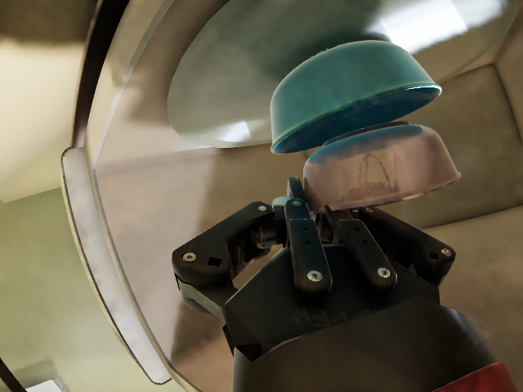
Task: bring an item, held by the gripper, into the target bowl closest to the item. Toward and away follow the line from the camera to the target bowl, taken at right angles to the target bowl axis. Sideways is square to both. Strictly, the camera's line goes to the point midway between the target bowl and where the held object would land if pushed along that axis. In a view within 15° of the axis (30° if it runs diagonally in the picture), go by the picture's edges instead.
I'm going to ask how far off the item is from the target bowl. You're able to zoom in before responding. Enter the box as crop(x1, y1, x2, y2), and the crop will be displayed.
crop(233, 0, 523, 290)
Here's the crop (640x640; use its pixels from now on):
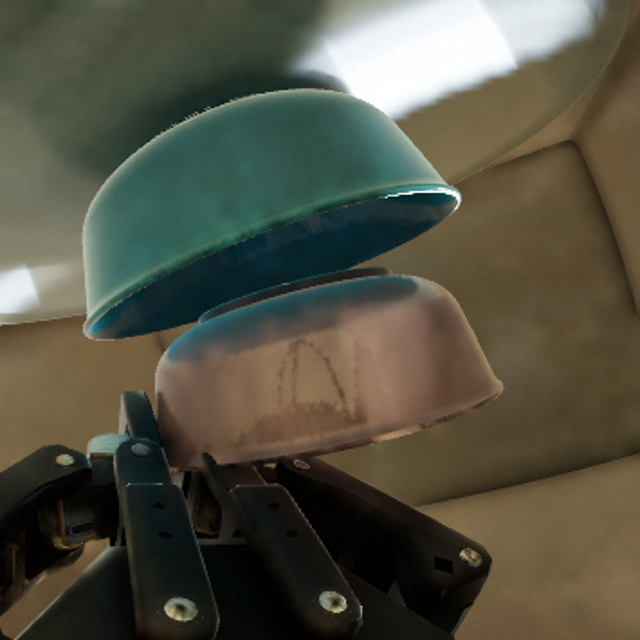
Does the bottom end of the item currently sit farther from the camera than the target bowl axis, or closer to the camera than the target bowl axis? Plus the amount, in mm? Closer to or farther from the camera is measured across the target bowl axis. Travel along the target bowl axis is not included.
Hard to tell from this view: somewhere between 14.0 mm farther and 29.0 mm farther. I'd look again from closer, or from another side.
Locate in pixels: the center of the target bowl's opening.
[275, 273]
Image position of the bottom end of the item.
[294, 295]
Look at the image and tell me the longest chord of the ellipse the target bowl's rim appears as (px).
385 px
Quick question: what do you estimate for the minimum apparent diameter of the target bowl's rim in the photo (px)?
65 px
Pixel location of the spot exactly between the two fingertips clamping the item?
[149, 417]
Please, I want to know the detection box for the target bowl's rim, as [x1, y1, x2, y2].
[92, 191, 453, 338]
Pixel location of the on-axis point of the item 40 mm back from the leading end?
[324, 419]
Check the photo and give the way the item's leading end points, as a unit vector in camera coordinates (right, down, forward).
[-0.24, -0.97, -0.03]
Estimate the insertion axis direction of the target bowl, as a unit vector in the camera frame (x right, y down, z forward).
[-0.32, -0.95, 0.00]
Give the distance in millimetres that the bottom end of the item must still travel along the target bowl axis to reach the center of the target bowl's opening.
6.3 mm
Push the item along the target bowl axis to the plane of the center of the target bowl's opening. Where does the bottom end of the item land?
[287, 276]
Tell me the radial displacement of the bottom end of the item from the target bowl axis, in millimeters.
16.6 mm
